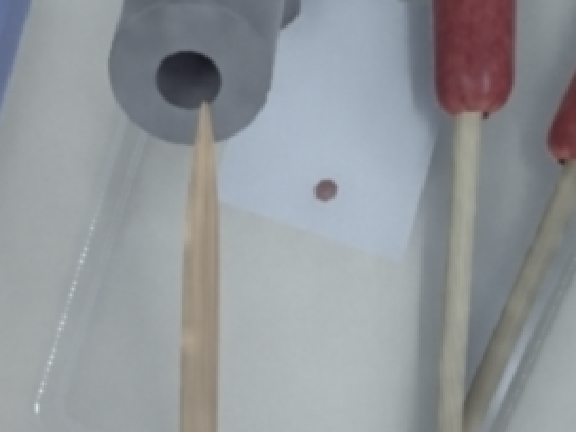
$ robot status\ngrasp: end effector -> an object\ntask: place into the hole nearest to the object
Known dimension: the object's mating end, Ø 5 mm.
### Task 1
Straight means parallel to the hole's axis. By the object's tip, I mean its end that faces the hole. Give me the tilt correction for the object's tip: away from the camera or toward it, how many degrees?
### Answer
Away from the camera, 9°
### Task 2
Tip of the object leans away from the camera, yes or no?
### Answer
No
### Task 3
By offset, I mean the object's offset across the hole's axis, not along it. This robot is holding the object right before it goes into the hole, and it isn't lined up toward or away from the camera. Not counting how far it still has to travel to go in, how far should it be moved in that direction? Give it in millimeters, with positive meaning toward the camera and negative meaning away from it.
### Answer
-4 mm
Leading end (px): [204, 99]
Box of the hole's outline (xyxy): [155, 50, 221, 109]
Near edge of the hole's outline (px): [193, 51]
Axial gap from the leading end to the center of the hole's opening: 7 mm
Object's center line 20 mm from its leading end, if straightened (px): [183, 210]
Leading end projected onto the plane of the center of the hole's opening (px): [211, 62]
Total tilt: 12 degrees
